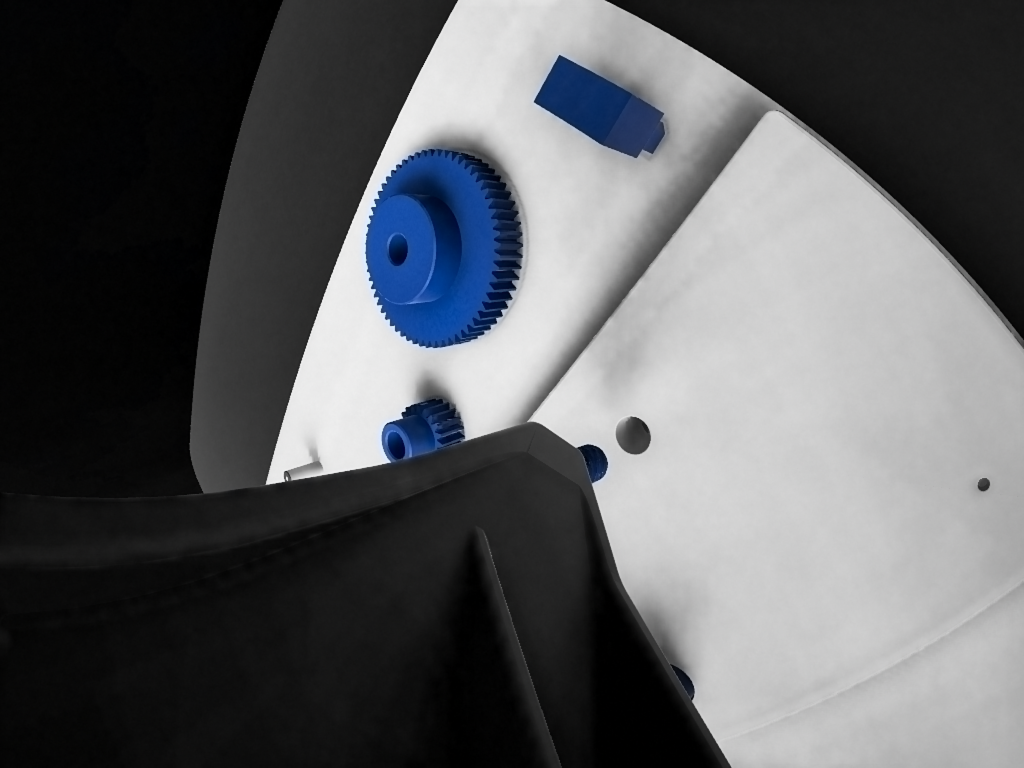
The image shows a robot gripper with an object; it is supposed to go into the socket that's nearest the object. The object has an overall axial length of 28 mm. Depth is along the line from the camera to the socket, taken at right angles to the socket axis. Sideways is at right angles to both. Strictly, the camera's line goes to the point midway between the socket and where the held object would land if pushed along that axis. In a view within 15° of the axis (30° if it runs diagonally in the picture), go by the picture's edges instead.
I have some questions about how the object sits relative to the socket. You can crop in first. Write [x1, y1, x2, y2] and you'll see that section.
[550, 370, 690, 510]
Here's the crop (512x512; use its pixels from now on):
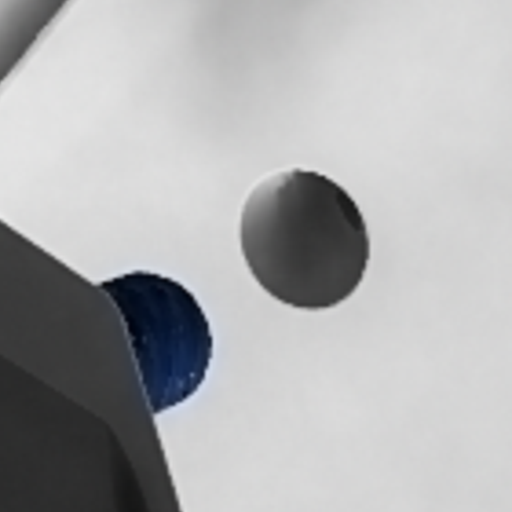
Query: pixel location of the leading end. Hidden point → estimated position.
(146, 340)
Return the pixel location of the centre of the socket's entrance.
(301, 240)
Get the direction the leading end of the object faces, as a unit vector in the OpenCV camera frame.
[0.51, -0.02, 0.86]
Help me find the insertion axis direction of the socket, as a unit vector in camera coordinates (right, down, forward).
[0.63, -0.19, 0.75]
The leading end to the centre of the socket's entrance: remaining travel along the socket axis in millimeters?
15.0 mm
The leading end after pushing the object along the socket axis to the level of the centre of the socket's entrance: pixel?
(266, 268)
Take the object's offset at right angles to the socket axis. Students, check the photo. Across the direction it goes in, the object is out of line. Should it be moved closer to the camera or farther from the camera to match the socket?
Closer
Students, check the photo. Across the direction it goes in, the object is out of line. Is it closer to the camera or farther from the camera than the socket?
Farther
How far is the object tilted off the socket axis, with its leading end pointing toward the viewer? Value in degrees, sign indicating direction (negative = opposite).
-12.9
